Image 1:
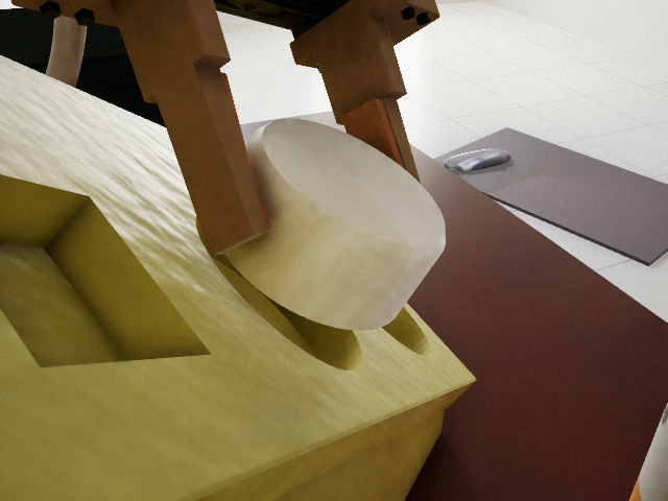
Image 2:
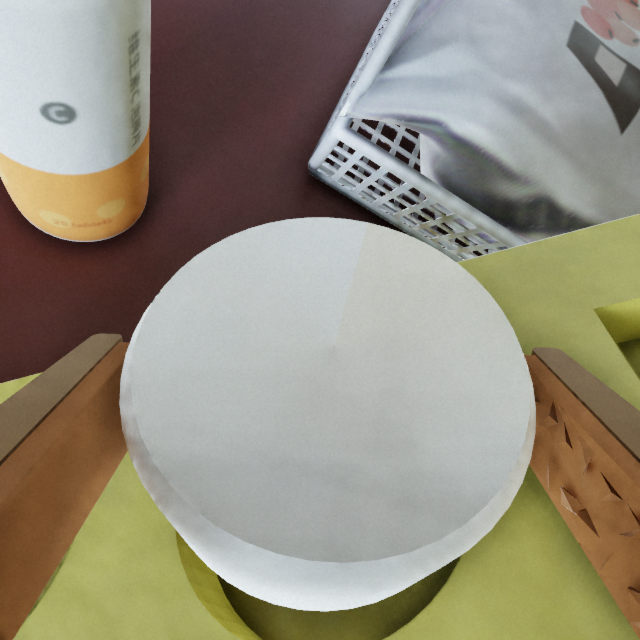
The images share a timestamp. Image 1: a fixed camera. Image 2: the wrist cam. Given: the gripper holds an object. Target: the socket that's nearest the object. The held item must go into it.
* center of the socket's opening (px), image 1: (282, 286)
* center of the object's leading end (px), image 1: (310, 254)
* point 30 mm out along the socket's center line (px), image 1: (364, 202)
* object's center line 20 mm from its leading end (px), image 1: (349, 189)
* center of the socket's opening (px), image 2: (314, 466)
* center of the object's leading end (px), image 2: (321, 424)
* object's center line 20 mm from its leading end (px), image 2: (332, 359)
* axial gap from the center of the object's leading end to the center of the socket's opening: 12 mm
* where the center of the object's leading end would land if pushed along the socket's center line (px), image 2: (340, 454)
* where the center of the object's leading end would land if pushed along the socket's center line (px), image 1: (276, 289)
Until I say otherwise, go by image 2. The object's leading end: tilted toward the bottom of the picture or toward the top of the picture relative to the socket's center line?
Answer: up
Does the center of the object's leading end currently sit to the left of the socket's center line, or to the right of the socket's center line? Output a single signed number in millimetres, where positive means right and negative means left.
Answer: 5
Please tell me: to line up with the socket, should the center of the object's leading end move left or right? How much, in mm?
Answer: left, 5 mm
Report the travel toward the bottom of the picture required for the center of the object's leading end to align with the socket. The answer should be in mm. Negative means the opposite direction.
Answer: 2
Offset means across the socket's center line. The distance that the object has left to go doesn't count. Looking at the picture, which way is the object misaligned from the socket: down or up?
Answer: Up
